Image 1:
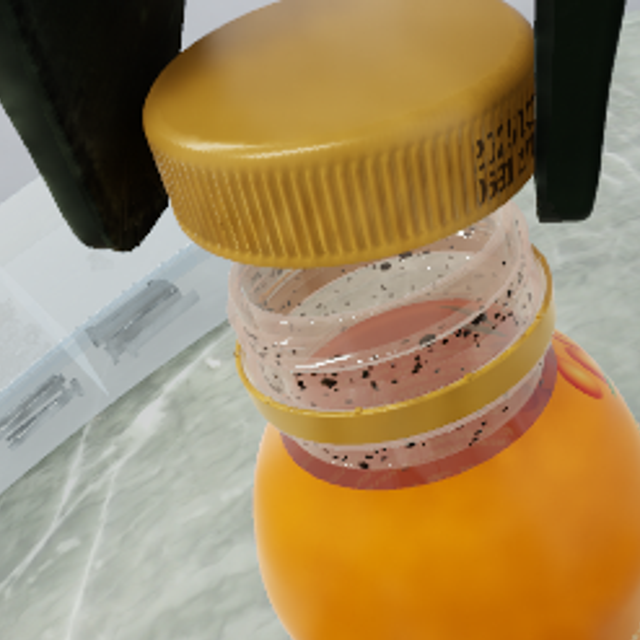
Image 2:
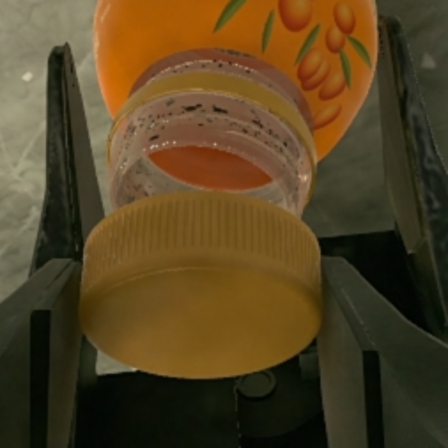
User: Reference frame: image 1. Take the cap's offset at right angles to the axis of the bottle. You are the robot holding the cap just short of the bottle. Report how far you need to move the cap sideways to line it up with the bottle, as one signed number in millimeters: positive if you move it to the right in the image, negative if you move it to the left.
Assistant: -2 mm
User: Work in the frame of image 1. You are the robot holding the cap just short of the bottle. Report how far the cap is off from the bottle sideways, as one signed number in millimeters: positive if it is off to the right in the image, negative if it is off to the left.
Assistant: +2 mm
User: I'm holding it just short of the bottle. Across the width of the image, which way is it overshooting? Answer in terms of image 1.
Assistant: To the right.
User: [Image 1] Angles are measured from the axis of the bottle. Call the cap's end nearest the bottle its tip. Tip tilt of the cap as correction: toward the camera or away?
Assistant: As correction, the tip should be tilted 9° toward the camera.
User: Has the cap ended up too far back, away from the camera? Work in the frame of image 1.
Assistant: No
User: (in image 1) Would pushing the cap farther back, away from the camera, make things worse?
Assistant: No
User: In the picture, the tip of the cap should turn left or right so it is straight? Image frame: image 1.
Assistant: right
